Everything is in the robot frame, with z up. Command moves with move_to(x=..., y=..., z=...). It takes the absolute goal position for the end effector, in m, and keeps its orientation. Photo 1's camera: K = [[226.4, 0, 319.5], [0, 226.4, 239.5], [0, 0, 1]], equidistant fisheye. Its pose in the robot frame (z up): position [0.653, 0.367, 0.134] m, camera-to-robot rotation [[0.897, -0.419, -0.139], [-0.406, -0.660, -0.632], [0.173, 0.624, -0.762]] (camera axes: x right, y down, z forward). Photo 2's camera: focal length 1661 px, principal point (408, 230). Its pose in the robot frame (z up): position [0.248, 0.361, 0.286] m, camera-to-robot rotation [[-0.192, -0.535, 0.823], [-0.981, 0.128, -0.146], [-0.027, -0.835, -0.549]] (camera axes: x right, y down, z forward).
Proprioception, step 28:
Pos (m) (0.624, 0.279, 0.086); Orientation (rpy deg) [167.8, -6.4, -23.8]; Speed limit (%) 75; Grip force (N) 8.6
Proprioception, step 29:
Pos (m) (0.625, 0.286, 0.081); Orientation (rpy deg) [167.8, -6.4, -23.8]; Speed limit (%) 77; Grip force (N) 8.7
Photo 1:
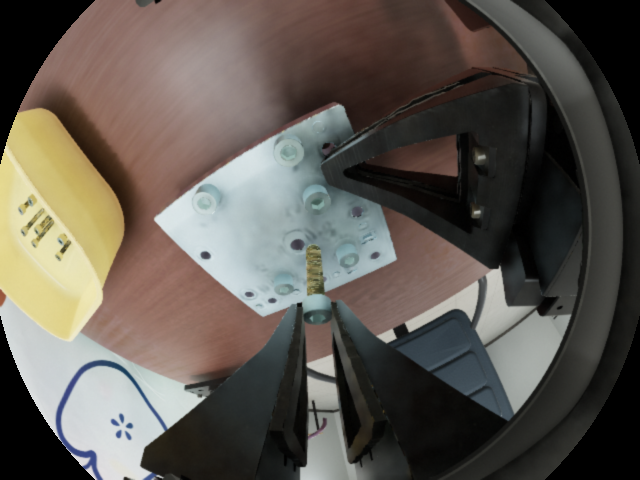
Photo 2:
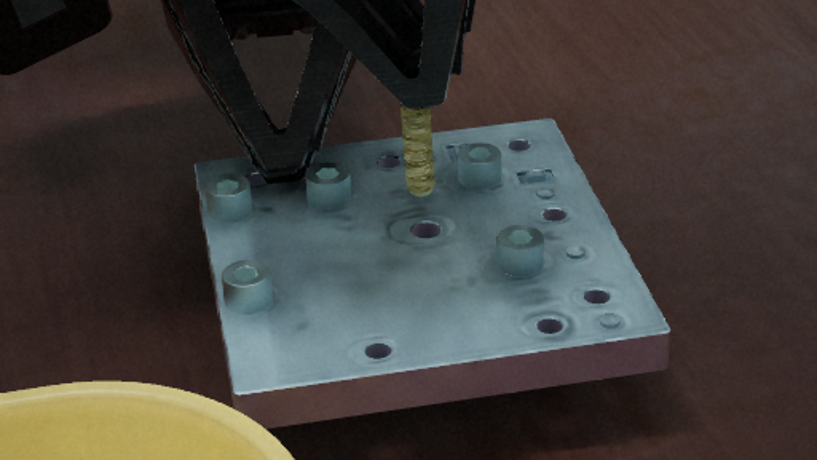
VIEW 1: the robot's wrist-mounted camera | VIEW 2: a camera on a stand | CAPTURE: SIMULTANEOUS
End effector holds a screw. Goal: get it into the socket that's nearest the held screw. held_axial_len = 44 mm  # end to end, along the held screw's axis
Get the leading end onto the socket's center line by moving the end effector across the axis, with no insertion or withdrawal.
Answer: move_to(x=0.617, y=0.286, z=0.081)

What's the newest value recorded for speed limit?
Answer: 77%

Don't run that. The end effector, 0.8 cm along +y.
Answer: move_to(x=0.625, y=0.294, z=0.081)
